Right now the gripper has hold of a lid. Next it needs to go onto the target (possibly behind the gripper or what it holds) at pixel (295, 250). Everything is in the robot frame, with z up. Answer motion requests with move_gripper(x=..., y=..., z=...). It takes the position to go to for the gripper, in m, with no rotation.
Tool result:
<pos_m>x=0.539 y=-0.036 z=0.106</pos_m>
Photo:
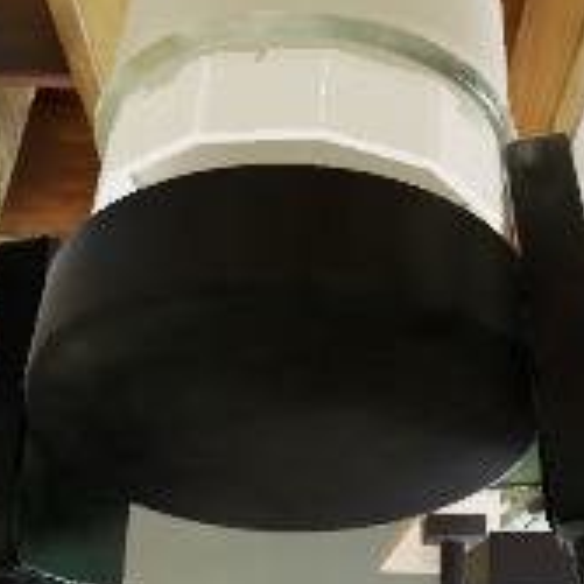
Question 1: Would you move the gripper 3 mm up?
move_gripper(x=0.539, y=-0.036, z=0.109)
